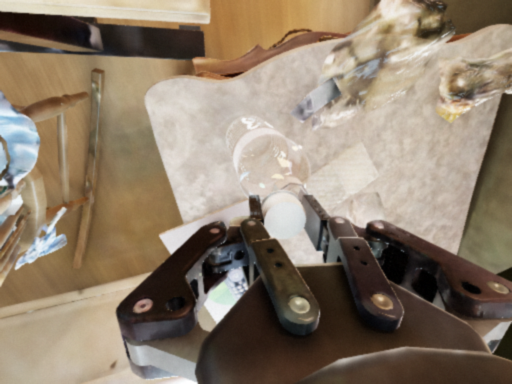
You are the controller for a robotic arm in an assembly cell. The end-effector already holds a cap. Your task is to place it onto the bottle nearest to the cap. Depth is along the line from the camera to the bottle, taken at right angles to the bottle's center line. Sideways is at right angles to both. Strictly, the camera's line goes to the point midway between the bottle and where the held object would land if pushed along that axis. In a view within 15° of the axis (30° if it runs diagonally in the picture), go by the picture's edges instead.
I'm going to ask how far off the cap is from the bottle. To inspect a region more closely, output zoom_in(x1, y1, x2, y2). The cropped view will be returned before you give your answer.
zoom_in(230, 150, 330, 250)
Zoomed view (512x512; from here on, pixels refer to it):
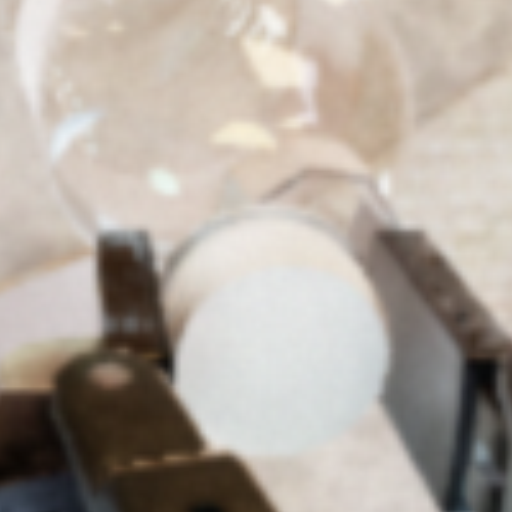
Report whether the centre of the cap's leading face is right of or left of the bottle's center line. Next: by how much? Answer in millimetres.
Left, 11 mm
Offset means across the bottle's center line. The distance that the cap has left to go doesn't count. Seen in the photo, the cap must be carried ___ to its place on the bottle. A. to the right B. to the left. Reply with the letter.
A
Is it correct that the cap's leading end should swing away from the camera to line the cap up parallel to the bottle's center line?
No
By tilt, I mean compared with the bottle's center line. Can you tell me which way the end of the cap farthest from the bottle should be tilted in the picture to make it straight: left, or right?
Right
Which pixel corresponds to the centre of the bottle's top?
(317, 245)
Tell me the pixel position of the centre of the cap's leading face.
(260, 308)
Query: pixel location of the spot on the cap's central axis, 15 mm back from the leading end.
(280, 361)
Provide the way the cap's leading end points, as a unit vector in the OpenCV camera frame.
[-0.07, -0.37, 0.93]
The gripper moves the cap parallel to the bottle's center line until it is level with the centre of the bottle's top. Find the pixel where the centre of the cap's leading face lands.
(250, 291)
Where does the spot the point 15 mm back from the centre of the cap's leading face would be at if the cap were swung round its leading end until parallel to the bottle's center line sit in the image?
(294, 367)
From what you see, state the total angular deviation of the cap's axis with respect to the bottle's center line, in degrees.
7.8 degrees
